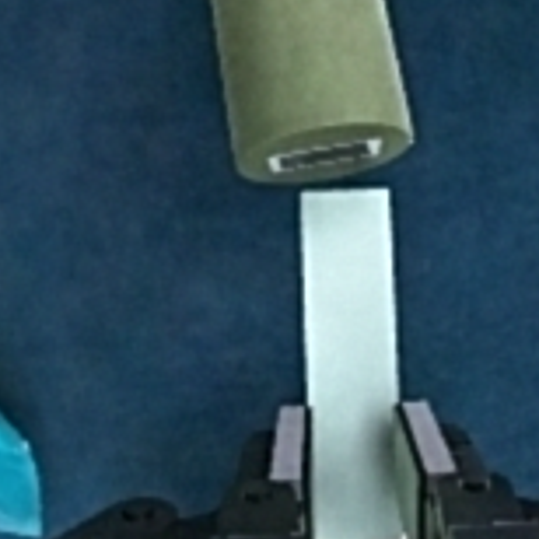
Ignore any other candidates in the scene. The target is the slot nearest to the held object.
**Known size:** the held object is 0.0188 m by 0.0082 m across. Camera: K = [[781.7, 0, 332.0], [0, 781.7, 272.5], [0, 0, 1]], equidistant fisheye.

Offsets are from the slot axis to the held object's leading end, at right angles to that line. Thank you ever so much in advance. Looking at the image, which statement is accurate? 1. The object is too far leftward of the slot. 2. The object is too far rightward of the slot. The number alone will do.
2

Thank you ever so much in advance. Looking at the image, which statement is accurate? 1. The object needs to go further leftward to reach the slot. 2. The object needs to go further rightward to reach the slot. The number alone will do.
1

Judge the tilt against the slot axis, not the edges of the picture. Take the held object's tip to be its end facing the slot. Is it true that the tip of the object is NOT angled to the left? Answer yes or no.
yes

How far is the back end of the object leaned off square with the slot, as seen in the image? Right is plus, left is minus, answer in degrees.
-7.8°

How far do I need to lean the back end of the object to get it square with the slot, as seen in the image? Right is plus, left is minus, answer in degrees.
7.8°
